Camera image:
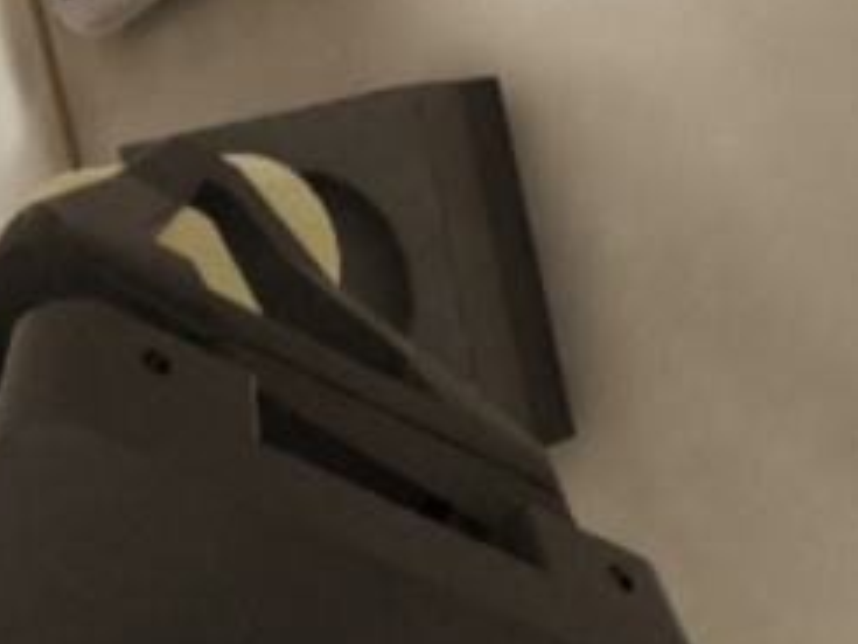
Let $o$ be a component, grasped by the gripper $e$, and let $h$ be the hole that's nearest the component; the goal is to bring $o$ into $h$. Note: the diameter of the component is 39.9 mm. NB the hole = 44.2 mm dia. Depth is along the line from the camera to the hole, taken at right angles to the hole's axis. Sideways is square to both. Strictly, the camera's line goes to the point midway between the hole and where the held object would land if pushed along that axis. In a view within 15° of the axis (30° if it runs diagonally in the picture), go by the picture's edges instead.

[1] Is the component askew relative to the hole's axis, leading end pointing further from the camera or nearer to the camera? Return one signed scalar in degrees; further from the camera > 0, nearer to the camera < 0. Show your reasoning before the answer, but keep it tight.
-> If it were straight, the component would be seen about 35° from end-on
It's seen about 35° from end-on
Its tail end leans 35 - 35 = 0°
Final answer: 0

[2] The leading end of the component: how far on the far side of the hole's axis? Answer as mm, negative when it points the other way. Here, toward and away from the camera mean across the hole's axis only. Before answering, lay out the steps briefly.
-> Leading end at (253, 258), hole at (307, 286)
Gap along the axis ≈ 6.1 mm
Pushed straight in, it lands at (270, 253)
Its miss has a component of 25.5 px further from the camera
Scale that way ≈ 4.25 px/mm
Offset = 25.5 / 4.25 = 6.0 mm
Final answer: +6.0

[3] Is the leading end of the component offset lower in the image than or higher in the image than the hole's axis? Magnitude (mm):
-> 7.9 mm higher
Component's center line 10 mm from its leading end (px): (223, 265)
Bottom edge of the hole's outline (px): (344, 405)
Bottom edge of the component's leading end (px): (283, 363)
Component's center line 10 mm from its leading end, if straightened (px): (223, 267)
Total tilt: 2 degrees
